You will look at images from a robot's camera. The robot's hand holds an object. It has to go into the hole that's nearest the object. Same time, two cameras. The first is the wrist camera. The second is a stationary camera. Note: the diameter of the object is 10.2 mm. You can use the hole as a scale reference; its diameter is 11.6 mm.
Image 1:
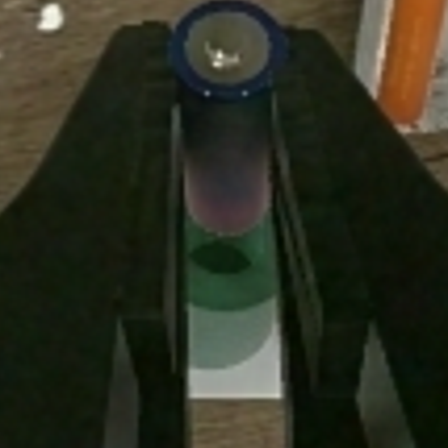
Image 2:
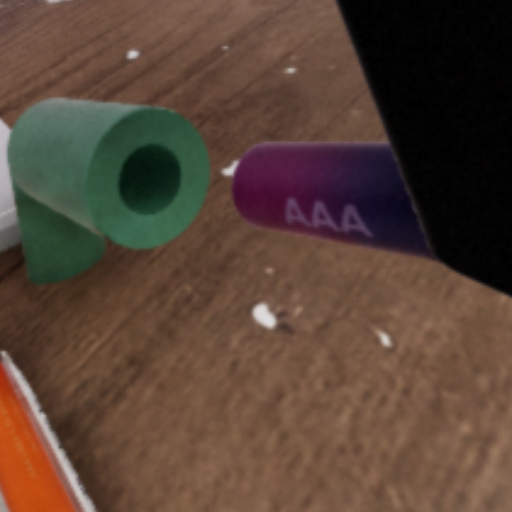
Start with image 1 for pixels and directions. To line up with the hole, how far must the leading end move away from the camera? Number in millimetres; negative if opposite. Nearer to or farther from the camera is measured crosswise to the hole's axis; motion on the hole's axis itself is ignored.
3.5

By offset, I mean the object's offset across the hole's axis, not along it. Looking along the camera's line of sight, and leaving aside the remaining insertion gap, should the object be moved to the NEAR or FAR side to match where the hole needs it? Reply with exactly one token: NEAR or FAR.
FAR

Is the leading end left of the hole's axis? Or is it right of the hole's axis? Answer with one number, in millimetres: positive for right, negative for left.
-0.5

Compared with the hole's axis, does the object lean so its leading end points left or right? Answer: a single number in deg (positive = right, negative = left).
3

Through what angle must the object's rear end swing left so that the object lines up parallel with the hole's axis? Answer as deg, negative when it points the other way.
-3

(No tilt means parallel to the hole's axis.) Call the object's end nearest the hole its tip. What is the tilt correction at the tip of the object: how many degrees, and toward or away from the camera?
6° toward the camera
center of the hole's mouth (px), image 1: (223, 238)
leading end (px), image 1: (228, 198)
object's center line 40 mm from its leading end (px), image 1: (227, 63)
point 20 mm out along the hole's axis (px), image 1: (234, 183)
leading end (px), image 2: (260, 185)
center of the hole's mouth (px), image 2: (150, 180)
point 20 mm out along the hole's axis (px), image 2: (241, 208)
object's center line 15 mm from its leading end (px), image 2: (389, 197)
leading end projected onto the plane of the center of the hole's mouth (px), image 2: (151, 158)
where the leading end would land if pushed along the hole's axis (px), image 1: (216, 258)
